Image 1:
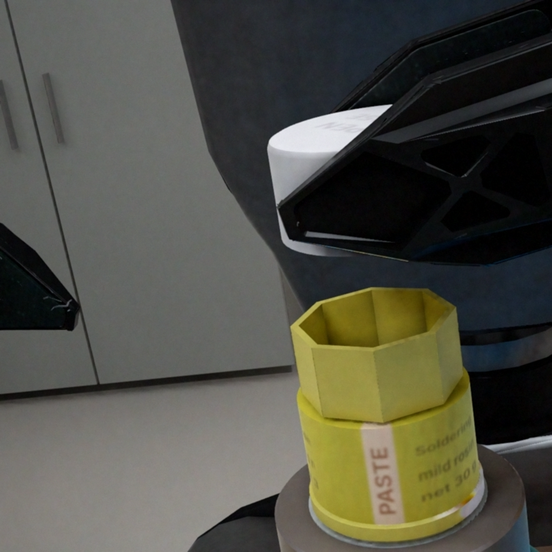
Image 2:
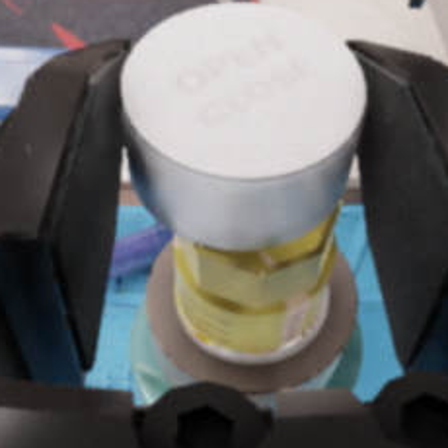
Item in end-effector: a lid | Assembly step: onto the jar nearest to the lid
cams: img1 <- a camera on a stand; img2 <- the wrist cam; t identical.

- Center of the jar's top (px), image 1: [372, 316]
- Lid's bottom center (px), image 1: [379, 223]
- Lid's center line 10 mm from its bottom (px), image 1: [372, 167]
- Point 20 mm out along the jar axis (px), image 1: [357, 213]
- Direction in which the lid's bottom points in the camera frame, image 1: [0.15, 0.93, 0.32]
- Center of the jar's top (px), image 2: [259, 202]
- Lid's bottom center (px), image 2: [239, 155]
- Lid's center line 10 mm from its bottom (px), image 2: [242, 112]
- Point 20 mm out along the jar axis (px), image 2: [266, 132]
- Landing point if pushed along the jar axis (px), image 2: [236, 219]
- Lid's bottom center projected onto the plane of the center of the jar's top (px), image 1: [392, 323]

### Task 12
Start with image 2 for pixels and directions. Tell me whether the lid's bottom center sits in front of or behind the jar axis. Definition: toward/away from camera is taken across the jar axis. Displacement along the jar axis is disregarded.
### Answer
In front

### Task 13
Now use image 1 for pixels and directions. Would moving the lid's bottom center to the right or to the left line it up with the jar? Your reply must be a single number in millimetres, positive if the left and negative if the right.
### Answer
3.6

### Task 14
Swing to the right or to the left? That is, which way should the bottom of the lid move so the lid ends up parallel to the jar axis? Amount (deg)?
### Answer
0°

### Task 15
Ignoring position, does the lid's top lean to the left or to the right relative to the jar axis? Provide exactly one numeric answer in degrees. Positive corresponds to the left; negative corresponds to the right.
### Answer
0
